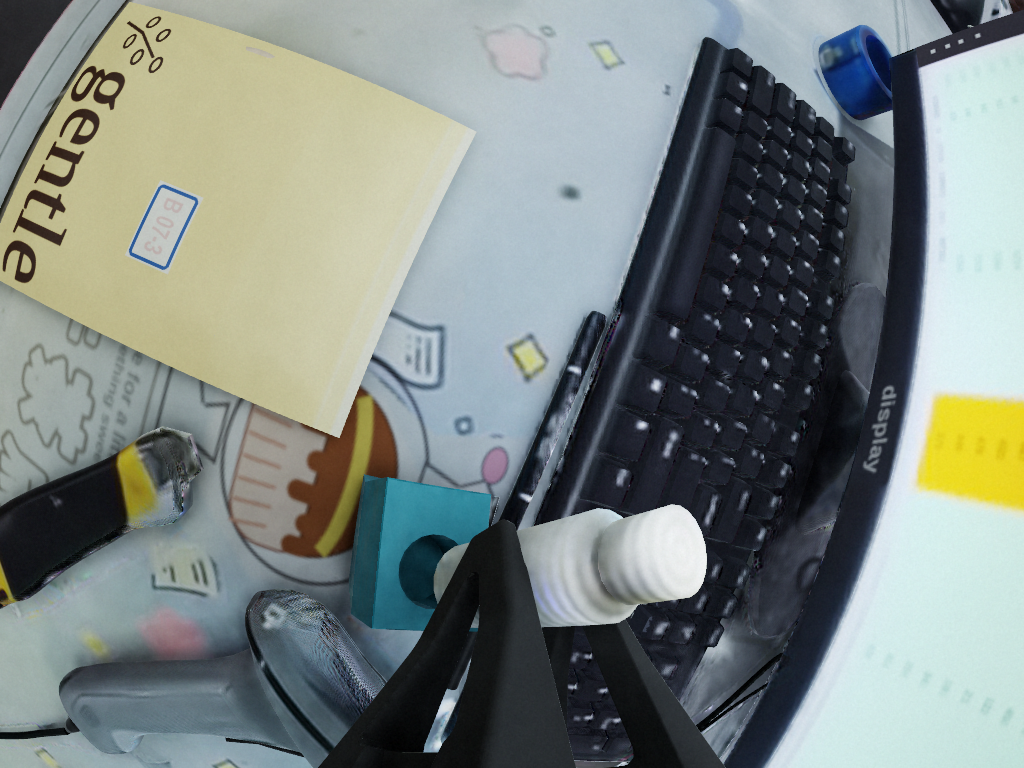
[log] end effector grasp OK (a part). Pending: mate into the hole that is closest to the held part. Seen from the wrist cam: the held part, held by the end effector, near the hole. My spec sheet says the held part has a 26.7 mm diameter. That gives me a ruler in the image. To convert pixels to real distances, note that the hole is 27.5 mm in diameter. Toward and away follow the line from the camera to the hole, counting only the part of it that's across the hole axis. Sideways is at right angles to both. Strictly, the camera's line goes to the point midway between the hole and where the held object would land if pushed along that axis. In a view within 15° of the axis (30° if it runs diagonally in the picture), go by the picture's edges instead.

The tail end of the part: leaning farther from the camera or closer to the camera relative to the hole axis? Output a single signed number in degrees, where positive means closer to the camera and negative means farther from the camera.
-3
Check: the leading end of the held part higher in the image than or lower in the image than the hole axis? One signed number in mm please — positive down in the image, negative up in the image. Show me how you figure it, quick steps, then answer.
Leading end at (468,585), hole at (434,572)
Gap along the axis ≈ 25.7 mm
Pushed straight in, it lands at (435,577)
Its miss has a component of 5.3 px down in the image
Scale that way ≈ 2.72 px/mm
Offset = 5.3 / 2.72 = 1.9 mm
Answer: 1.9
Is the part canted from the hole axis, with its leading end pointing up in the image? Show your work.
Leading end at (468,585)
50 mm back along its center line: (581,570)
If it were straight, that would be at (568,607)
The difference has a component of 38.7 px up in the image
At about 4.18 px/mm, that's 38.7 / 4.18 = 9.3 mm
Its tail end leans asin(9.3 / 50) = 11° that way, so its leading end points down in the image
Answer: No
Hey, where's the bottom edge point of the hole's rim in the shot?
(426,609)
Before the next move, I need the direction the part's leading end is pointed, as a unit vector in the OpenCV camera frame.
[-0.60, 0.38, 0.70]
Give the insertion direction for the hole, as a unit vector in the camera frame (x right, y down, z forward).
[-0.54, 0.24, 0.81]
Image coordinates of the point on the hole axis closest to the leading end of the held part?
(467,579)
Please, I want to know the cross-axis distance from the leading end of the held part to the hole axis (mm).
2.0 mm
